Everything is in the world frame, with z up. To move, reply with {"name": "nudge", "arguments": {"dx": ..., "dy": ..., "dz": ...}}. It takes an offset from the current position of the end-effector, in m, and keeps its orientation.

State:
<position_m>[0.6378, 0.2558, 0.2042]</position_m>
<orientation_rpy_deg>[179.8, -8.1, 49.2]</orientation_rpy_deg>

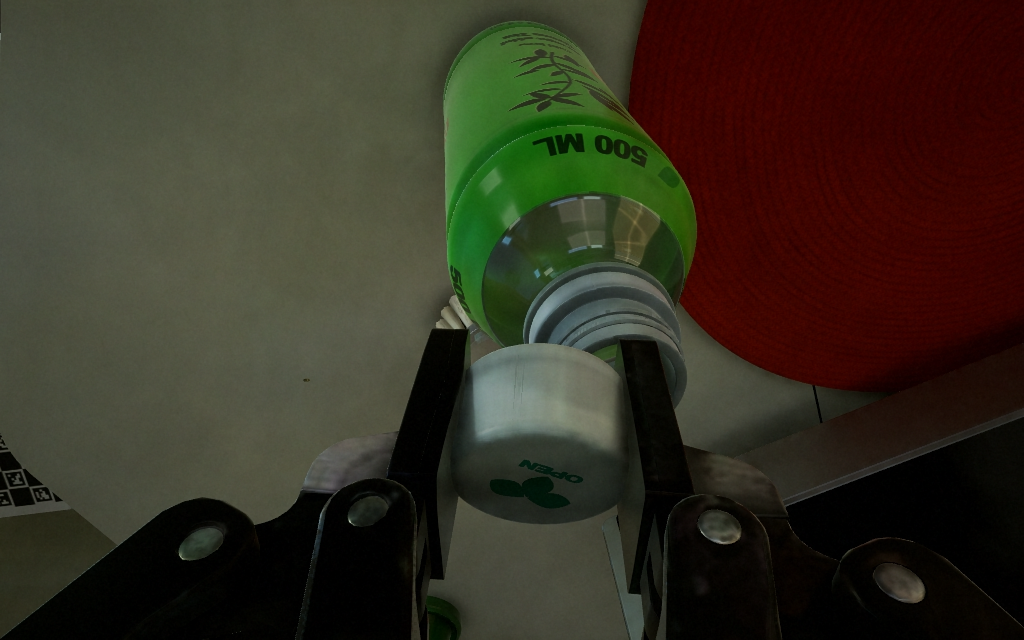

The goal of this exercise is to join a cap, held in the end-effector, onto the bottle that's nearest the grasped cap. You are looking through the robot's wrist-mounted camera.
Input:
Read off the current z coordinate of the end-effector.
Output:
0.2042

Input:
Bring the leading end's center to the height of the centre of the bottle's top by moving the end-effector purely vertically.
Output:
{"name": "nudge", "arguments": {"dx": 0.0000, "dy": 0.0000, "dz": -0.0058}}

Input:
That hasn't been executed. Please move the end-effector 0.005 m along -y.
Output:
{"name": "nudge", "arguments": {"dx": 0.0000, "dy": -0.0050, "dz": 0.0000}}
